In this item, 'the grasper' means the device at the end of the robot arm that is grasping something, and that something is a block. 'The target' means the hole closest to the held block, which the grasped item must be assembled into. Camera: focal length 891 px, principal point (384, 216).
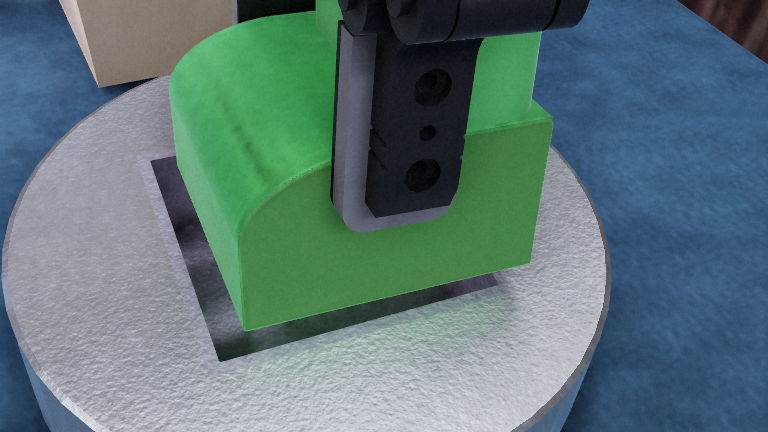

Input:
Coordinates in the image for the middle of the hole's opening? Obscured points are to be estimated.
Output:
(316, 219)
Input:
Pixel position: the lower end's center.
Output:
(342, 212)
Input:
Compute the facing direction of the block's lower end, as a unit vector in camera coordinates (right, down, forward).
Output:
[-0.04, 0.81, 0.58]
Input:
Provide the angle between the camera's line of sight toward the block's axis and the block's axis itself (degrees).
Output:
55°
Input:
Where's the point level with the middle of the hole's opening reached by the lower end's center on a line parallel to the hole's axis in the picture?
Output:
(341, 230)
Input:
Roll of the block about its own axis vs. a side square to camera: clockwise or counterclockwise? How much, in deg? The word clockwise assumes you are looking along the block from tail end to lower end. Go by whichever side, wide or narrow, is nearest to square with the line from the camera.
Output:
Counterclockwise, 20°
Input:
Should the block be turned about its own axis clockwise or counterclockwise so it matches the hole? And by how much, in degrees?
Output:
Counterclockwise, 1°
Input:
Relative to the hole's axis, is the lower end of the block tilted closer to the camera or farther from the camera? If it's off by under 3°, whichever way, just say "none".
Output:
Closer
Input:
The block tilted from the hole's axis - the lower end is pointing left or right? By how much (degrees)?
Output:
Right, 2°
